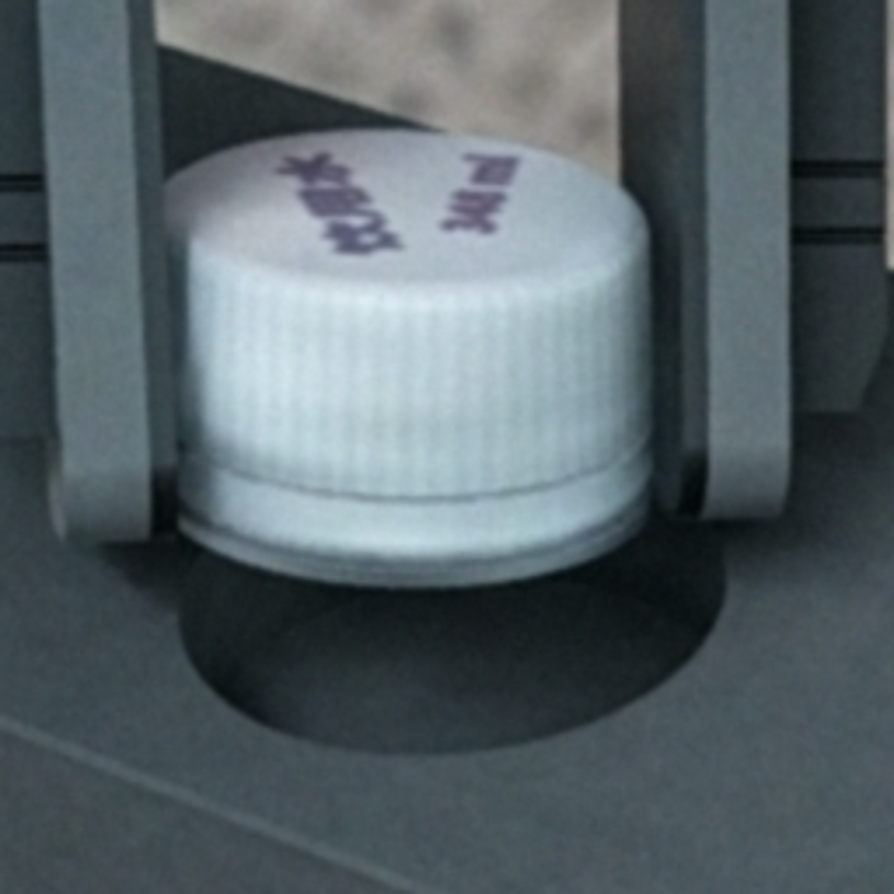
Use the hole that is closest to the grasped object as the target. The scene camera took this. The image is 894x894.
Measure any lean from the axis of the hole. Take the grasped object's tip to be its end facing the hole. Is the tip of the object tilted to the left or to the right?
The tip is tilted to the left.
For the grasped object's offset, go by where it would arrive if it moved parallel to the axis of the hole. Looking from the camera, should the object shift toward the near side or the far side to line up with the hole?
Near side
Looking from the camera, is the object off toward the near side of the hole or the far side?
Far side
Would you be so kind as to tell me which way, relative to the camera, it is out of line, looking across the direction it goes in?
Away from the camera
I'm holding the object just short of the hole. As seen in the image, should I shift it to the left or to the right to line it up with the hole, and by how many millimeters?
To the right, 2 mm
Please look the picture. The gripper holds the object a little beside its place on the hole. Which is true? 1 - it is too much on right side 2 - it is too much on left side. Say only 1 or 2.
2
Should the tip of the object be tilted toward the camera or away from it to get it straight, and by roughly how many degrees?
Away from the camera, 10.6°
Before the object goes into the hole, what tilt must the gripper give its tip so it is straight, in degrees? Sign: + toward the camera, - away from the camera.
-10.6°
